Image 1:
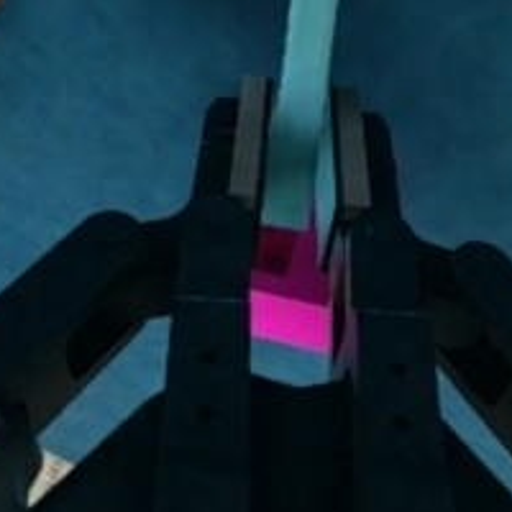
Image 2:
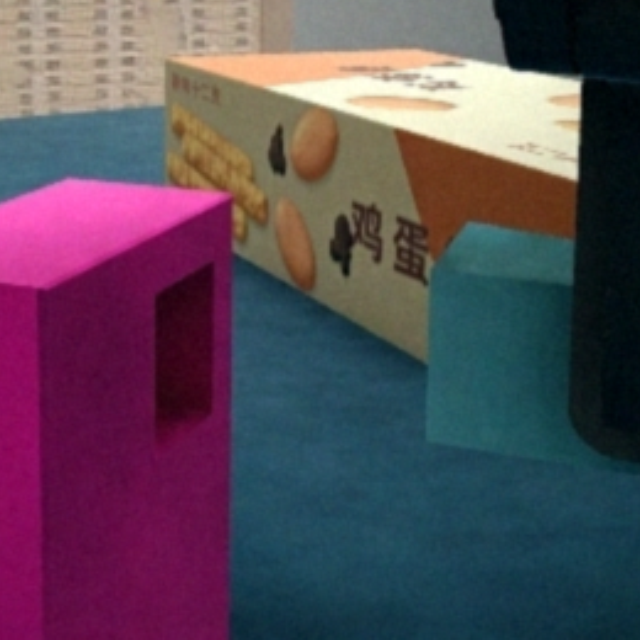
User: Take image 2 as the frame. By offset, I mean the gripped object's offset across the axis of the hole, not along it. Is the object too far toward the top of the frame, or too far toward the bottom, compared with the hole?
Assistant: Too far toward the top
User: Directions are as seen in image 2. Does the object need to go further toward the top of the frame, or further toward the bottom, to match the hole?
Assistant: Further toward the bottom
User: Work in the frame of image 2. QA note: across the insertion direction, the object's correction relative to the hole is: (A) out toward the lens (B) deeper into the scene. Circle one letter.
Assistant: B
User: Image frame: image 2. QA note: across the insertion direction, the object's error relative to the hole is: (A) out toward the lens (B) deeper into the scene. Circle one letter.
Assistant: A
